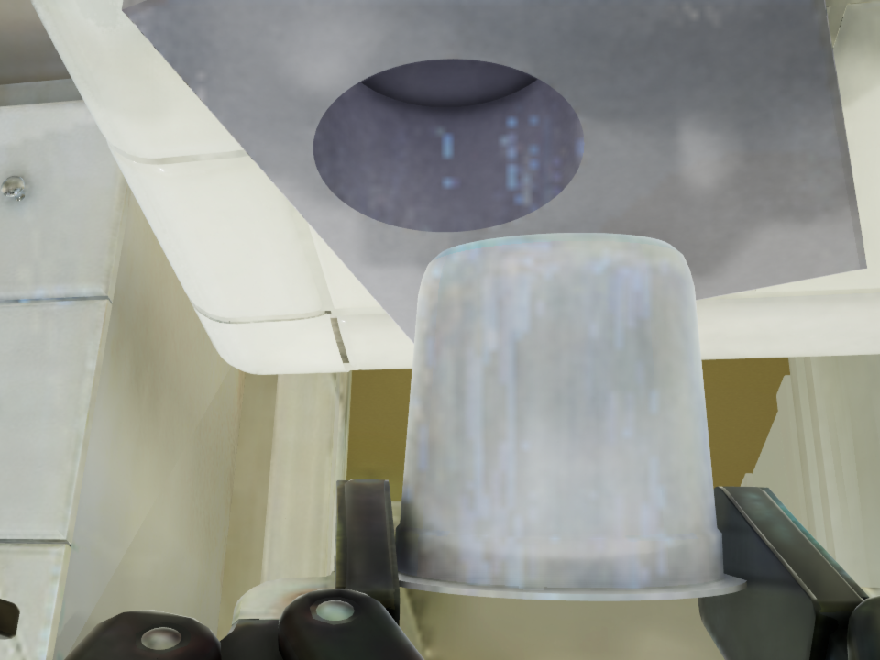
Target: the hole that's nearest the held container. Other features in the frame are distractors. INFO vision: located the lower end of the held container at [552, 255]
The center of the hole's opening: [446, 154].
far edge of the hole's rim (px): [451, 232]
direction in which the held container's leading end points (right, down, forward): [0.00, -1.00, 0.01]
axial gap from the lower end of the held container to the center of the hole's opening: 2.56 cm
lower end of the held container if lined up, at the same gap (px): [443, 291]
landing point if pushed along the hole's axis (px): [549, 112]
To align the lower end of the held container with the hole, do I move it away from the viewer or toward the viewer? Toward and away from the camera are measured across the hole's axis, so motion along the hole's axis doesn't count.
away
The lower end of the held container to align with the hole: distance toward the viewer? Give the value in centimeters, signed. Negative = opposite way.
-0.91
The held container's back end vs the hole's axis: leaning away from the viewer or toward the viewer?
away
